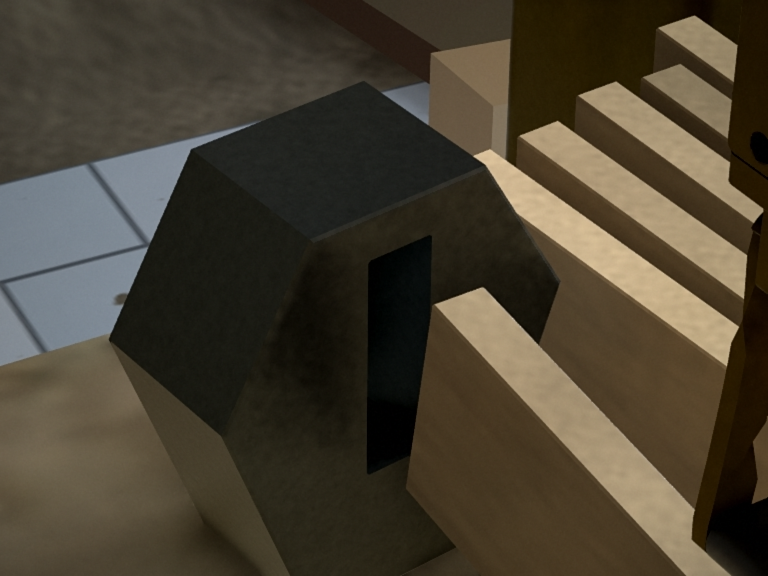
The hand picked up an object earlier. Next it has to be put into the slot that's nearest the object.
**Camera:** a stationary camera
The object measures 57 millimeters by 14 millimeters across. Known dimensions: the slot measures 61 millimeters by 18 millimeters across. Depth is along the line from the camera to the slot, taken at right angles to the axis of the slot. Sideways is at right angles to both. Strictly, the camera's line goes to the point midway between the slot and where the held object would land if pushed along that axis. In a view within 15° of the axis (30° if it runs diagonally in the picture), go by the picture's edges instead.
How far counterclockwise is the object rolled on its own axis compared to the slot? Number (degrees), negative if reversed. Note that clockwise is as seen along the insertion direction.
-1.1
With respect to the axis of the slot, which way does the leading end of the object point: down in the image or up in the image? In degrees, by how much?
Up, 8.2 degrees
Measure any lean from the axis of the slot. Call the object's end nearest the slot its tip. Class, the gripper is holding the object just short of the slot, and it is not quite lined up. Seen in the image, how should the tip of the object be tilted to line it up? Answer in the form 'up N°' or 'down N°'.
down 8.2°
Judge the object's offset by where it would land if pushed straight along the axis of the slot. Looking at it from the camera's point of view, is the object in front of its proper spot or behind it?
behind
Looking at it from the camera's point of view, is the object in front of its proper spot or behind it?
behind
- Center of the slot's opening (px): (398, 357)
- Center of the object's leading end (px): (442, 389)
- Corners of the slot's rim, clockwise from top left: (368, 261), (432, 233), (427, 447), (366, 476)
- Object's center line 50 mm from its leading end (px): (570, 530)
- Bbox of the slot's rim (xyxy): [366, 233, 432, 476]
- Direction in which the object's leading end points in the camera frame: [-0.54, -0.59, 0.60]
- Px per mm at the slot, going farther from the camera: 2.7
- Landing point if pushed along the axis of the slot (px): (403, 358)
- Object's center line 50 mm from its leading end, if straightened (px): (588, 502)
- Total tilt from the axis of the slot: 8.6 degrees
